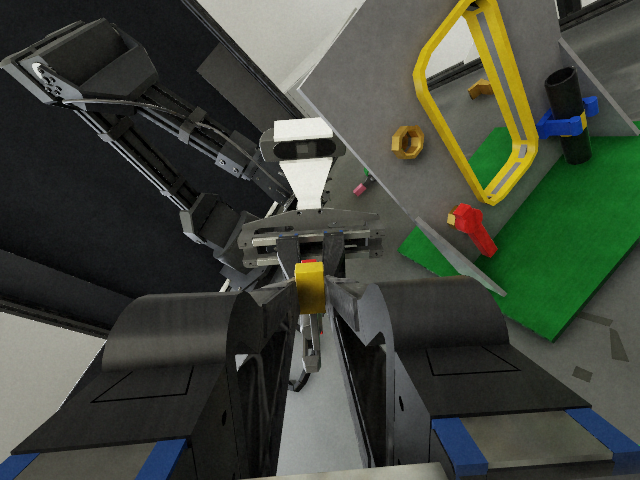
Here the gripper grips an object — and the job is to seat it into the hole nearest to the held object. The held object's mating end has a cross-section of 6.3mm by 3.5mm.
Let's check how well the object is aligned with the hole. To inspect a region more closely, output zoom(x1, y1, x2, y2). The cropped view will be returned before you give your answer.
zoom(270, 290, 370, 390)
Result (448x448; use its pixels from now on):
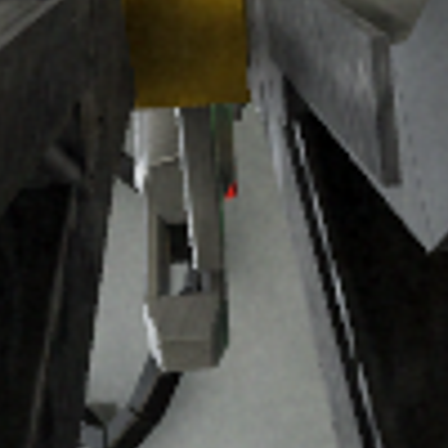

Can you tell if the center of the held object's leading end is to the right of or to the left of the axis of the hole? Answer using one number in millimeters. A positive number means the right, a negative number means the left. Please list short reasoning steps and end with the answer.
Leading end at (210, 259), hole at (183, 251)
Gap along the axis ≈ 0.6 mm
Pushed straight in, it lands at (210, 263)
Its miss has a component of 26.1 px to the right
Scale that way ≈ 8.84 px/mm
Offset = 26.1 / 8.84 = 3.0 mm
Answer: 3.0

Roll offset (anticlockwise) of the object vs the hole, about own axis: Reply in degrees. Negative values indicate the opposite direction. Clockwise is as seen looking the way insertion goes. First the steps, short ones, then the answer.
Across its leading end, its midline runs from (194, 260) to (226, 258)
Matched to the hole, that would run from (194, 260) to (226, 258)
So it's rolled about 0°
Answer: 0

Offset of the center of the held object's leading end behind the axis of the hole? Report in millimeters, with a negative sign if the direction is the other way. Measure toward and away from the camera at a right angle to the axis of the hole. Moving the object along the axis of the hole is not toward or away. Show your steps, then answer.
Leading end at (210, 259), hole at (183, 251)
Gap along the axis ≈ 0.6 mm
Pushed straight in, it lands at (210, 263)
Its miss has a component of 15.7 px toward the viewer
Scale that way ≈ 7.54 px/mm
Offset = 15.7 / 7.54 = 2.1 mm
Answer: -2.1

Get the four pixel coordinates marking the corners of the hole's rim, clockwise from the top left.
(163, 216), (202, 213), (204, 288), (162, 292)

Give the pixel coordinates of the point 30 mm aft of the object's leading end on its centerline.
(190, 48)

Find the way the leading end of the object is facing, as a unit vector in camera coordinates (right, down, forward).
[0.06, 0.90, 0.43]

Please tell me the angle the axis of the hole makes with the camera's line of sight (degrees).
38 degrees

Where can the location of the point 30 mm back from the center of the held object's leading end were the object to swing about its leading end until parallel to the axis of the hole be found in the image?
(187, 58)

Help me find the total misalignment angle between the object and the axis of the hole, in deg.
3 degrees
